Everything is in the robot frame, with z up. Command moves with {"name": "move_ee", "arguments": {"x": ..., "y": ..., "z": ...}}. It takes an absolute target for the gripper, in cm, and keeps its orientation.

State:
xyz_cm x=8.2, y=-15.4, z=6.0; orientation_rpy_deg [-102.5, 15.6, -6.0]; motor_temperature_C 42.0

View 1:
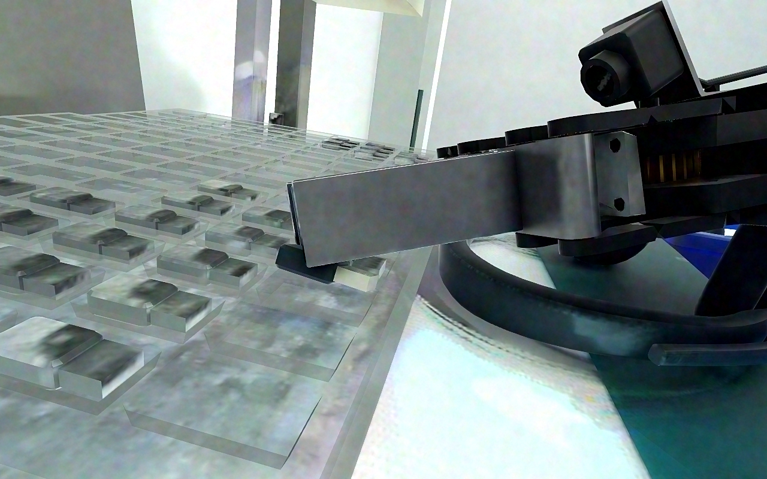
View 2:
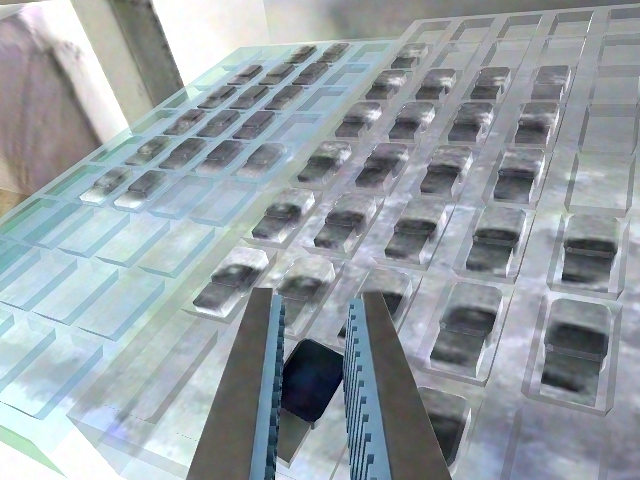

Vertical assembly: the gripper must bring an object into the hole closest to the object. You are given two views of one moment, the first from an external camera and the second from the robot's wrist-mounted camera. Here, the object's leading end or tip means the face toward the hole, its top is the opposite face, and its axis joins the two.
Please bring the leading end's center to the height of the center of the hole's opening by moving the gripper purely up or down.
{"name": "move_ee", "arguments": {"x": 8.2, "y": -15.4, "z": 5.5}}
